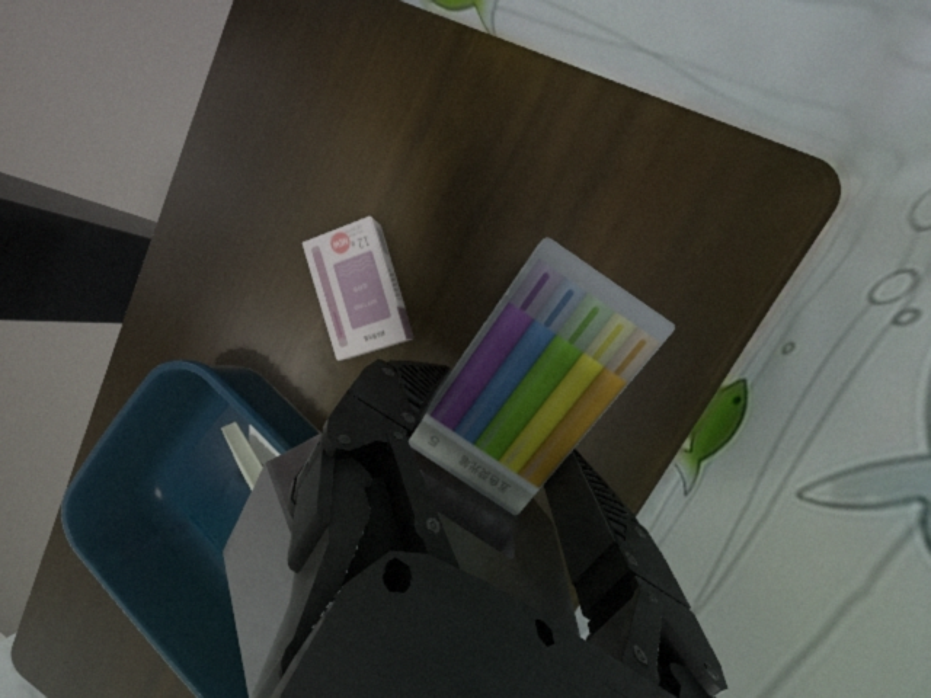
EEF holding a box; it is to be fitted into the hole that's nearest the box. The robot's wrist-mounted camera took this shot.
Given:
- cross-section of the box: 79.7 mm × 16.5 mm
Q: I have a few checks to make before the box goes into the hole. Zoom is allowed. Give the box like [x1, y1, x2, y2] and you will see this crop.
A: [210, 160, 620, 570]
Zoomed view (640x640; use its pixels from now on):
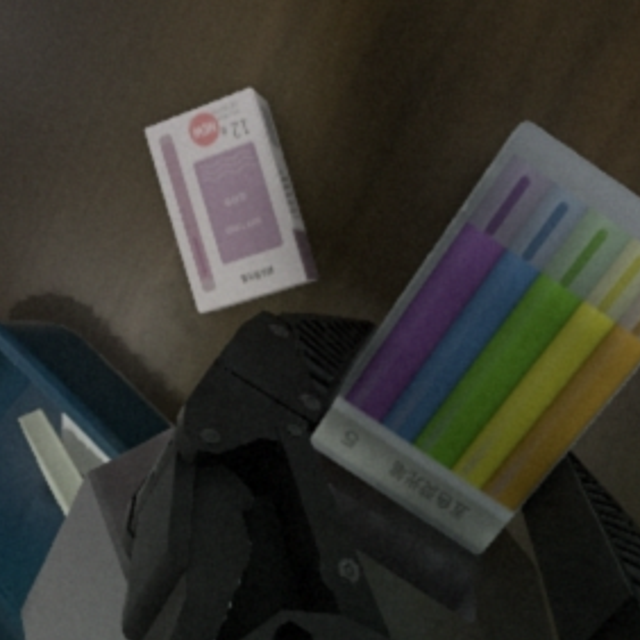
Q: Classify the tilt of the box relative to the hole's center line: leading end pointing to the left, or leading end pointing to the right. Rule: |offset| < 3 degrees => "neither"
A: left
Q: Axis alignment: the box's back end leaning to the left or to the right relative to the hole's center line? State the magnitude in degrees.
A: 6 degrees right
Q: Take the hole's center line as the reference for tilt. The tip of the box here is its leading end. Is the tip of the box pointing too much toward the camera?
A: No
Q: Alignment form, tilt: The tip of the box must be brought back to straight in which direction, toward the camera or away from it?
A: The tip must be brought back 3° toward the camera.
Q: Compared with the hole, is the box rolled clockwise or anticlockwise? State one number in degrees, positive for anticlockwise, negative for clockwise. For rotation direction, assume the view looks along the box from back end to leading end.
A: 7
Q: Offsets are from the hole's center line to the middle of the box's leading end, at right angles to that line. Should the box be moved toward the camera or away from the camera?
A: toward the camera
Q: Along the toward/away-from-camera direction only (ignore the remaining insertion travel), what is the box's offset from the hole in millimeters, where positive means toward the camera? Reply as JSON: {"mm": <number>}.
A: {"mm": -23}
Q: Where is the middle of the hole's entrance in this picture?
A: [364, 528]
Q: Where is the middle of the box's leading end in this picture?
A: [393, 488]
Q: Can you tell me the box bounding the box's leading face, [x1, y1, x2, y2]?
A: [302, 423, 478, 559]
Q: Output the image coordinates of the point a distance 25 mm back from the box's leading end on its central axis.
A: [429, 441]
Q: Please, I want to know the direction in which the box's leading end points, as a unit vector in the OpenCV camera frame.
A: [-0.55, 0.81, 0.19]
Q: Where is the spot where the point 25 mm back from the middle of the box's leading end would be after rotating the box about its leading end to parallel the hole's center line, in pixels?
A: [424, 435]
